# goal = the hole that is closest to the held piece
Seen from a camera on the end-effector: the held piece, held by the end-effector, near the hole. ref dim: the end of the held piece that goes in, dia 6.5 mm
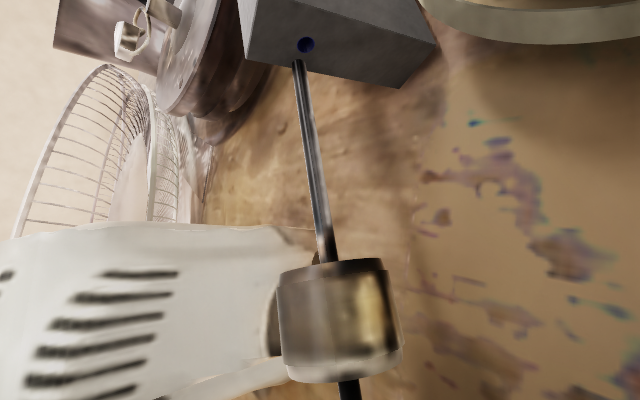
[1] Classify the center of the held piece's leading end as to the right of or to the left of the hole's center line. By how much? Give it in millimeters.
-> Left, 5.3 mm
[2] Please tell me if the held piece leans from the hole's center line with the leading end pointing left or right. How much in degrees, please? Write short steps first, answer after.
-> Leading end at [298, 63]
50 mm back along its center line: [313, 160]
If it were straight, that would be at [319, 158]
The difference has a component of 6.8 px left
At about 2.55 px/mm, that's 6.8 / 2.55 = 2.7 mm
Its back end leans asin(2.7 / 50) = 3° that way, so its leading end points right
Answer: Right, 3°
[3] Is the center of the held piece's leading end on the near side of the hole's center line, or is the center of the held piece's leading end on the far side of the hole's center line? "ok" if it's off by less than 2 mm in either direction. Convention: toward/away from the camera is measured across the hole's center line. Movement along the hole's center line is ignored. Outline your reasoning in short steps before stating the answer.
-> Leading end at [298, 63], hole at [305, 45]
Gap along the axis ≈ 5.4 mm
Pushed straight in, it lands at [296, 54]
Its miss has a component of 7.1 px to the far side
Scale that way ≈ 1.91 px/mm
Offset = 7.1 / 1.91 = 3.7 mm
Answer: Far side
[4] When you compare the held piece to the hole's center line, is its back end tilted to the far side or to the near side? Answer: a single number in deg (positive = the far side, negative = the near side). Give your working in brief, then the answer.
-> Leading end at [298, 63]
50 mm back along its center line: [313, 160]
If it were straight, that would be at [319, 158]
The difference has a component of 1.1 px to the far side
At about 1.25 px/mm, that's 1.1 / 1.25 = 0.9 mm
Its back end leans asin(0.9 / 50) = 1° that way, so its leading end points to the near side
Answer: 1
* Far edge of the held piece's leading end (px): [299, 69]
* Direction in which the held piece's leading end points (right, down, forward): [-0.15, -0.93, 0.33]
